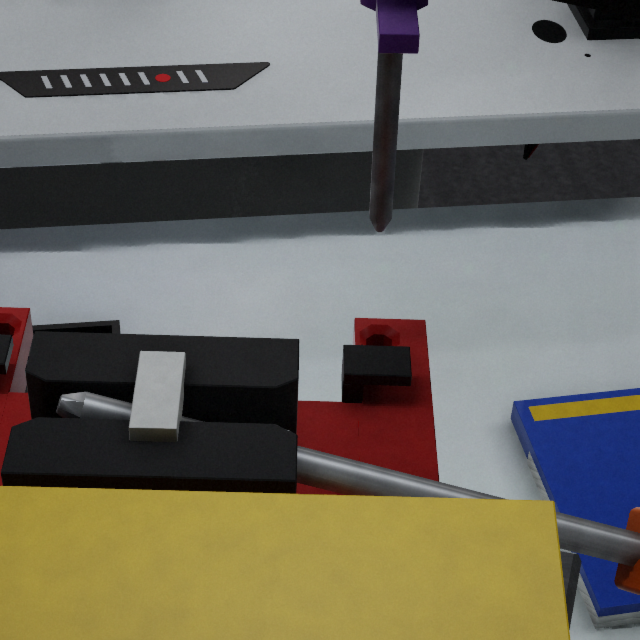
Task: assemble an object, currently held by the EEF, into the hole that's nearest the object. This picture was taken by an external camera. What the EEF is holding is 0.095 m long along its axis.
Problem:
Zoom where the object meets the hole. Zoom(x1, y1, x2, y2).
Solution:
zoom(260, 100, 530, 370)
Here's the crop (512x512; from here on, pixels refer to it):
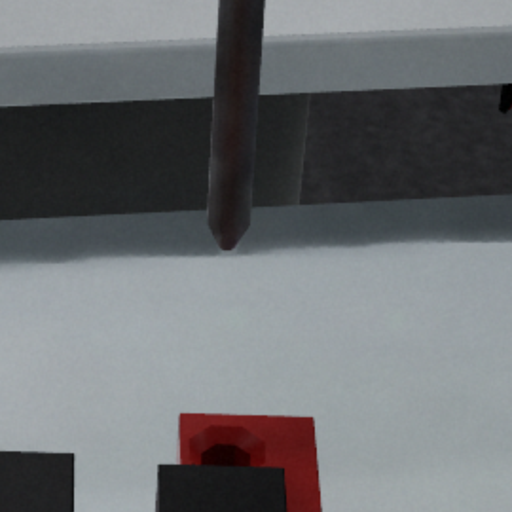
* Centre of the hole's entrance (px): x=227, y=450
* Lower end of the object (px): x=226, y=247
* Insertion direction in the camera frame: [-0.04, 0.76, 0.65]
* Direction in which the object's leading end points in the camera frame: [-0.02, 0.76, 0.65]
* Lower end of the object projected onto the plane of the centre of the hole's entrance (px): x=212, y=426
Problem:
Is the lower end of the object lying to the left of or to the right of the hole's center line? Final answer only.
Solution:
Left
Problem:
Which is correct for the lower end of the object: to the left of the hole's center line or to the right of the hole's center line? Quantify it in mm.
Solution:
Left, 2.5 mm
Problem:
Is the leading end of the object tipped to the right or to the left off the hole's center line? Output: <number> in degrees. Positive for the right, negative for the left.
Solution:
1
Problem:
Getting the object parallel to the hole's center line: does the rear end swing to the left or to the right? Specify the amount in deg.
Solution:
Right, 1°
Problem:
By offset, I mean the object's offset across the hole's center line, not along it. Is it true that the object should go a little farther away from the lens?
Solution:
No
